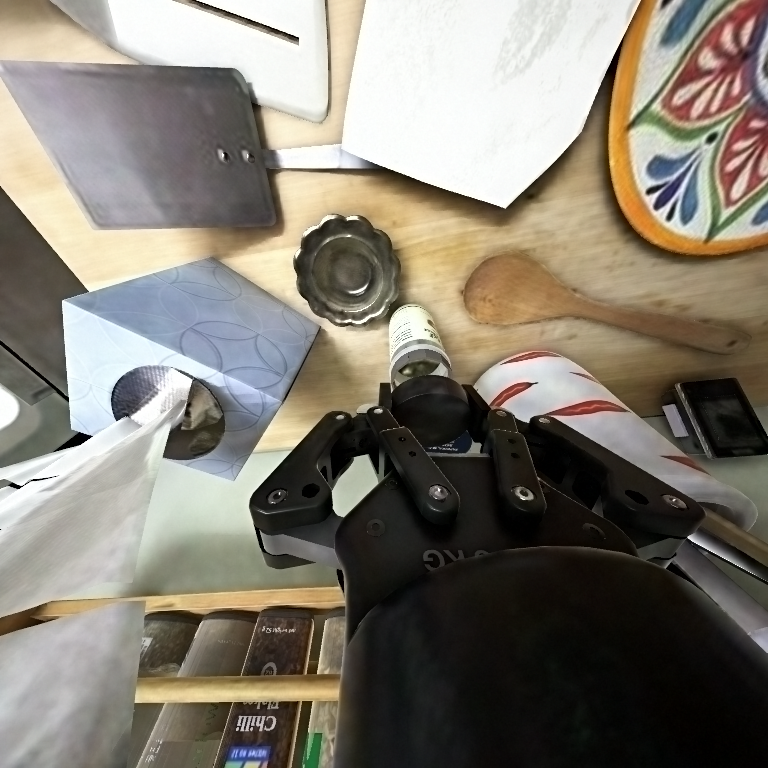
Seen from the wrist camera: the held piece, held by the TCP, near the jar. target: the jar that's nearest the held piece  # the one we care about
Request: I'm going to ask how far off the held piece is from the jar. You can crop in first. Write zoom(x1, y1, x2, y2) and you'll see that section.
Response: zoom(370, 320, 490, 440)
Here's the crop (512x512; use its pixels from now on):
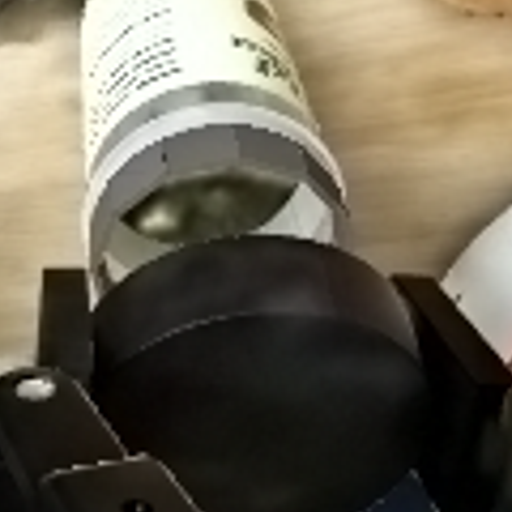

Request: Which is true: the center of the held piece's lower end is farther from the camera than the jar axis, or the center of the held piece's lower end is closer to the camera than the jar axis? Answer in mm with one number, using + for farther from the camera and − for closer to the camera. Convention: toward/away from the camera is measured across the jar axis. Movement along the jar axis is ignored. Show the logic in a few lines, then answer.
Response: Leading end at [239, 363], jar at [223, 272]
Gap along the axis ≈ 23.5 mm
Pushed straight on, it lands at [221, 271]
Its miss has a component of 0.9 px closer to the camera
Scale that way ≈ 4.66 px/mm
Offset = 0.9 / 4.66 = 0.2 mm
Answer: -0.2

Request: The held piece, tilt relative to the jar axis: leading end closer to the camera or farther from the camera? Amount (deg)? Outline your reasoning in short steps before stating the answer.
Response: Leading end at [239, 363]
10 mm back along its center line: [248, 413]
If it were straight, that would be at [249, 409]
The difference has a component of 3.8 px farther from the camera
At about 4.94 px/mm, that's 3.8 / 4.94 = 0.8 mm
Its tail end leans asin(0.8 / 10) = 5° that way, so its leading end points closer to the camera
Answer: closer, 5°
